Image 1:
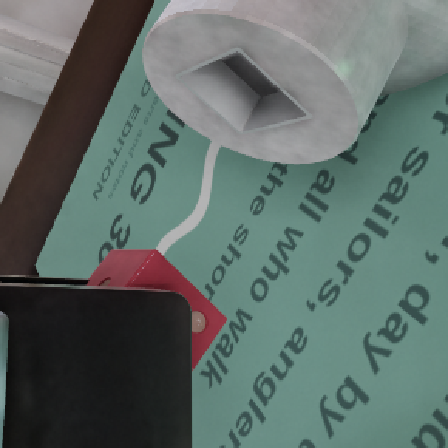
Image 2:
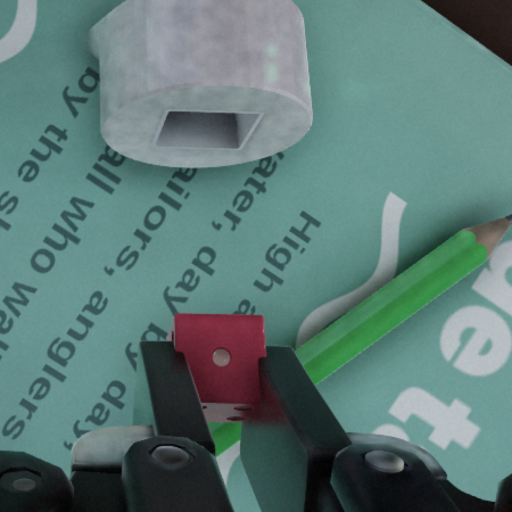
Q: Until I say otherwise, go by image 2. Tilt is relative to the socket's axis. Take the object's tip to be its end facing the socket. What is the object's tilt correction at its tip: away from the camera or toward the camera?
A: The tip needs 6° toward the camera.
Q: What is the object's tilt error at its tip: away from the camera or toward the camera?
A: The tip is off by 6° away from the camera.
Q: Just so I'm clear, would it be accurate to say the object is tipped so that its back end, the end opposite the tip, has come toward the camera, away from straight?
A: Yes
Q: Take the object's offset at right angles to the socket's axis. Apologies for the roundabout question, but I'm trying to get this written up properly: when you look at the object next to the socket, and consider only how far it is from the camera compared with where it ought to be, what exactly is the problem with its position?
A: It's too far from the camera
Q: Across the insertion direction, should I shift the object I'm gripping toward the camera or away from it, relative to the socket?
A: I should shift it toward the camera.
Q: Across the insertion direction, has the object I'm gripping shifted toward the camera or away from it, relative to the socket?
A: It has shifted away from the camera.
